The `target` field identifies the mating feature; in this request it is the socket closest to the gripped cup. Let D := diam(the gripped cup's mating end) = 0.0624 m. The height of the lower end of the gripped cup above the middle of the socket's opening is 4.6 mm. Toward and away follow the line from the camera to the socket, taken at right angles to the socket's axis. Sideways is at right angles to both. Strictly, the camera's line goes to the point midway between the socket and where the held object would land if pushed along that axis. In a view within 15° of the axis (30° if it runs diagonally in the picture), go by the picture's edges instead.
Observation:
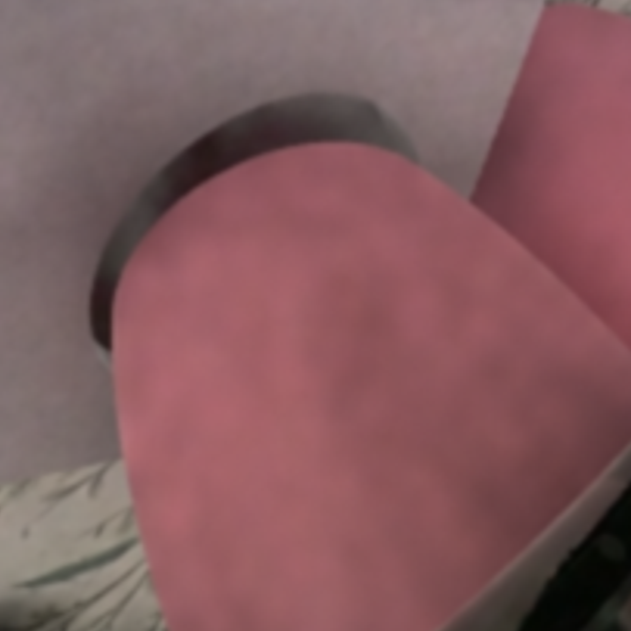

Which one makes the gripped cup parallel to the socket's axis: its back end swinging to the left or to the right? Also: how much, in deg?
right, 10 deg

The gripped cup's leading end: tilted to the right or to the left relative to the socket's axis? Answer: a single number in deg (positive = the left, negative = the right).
-10

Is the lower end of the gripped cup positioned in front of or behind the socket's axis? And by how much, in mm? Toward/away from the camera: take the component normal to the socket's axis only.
in front, 1.8 mm

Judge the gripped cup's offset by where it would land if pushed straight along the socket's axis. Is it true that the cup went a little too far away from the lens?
No
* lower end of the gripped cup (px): x=278, y=270
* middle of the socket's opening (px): x=267, y=259
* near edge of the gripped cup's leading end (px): x=199, y=177
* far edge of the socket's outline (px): x=336, y=337
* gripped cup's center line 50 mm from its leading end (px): x=413, y=510
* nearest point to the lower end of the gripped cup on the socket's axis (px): x=281, y=276
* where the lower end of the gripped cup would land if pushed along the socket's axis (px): x=263, y=254
